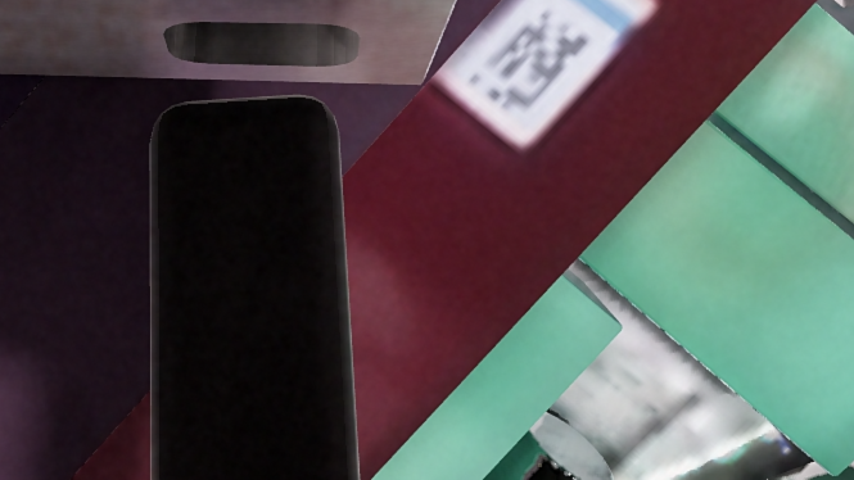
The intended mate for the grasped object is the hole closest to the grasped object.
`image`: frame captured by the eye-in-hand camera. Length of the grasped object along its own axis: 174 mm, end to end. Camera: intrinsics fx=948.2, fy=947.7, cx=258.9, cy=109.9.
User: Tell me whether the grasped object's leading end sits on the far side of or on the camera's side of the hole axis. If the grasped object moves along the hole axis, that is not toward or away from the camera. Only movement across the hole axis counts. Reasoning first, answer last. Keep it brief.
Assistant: Leading end at (243, 111), hole at (260, 45)
Gap along the axis ≈ 7.7 mm
Pushed straight in, it lands at (246, 53)
Its miss has a component of 9.3 px away from the camera
Scale that way ≈ 2.32 px/mm
Offset = 9.3 / 2.32 = 4.0 mm
Answer: Far side
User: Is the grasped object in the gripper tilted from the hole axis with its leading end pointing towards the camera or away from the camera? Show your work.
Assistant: If it were straight, the grasped object would be seen about 76° from end-on
It's seen about 68° from end-on
Its rear end leans 76 - 68 = 8° towards the camera, so its leading end points away from the camera
Answer: Away
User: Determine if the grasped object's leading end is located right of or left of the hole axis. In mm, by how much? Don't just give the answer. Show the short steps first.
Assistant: Leading end at (243, 111), hole at (260, 45)
Gap along the axis ≈ 7.7 mm
Pushed straight in, it lands at (246, 53)
Its miss has a component of 14.4 px left
Scale that way ≈ 7.8 px/mm
Offset = 14.4 / 7.8 = 1.8 mm
Answer: 1.8 mm left
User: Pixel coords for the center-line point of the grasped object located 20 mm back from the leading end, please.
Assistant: (248, 264)
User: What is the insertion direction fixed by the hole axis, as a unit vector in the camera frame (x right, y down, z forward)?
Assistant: [0.04, -0.97, 0.24]
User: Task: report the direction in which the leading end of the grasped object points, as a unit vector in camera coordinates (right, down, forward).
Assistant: [-0.04, -0.93, 0.38]
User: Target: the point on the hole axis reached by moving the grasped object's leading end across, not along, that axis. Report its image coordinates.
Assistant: (258, 104)
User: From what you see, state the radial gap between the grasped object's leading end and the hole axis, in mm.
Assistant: 4.4
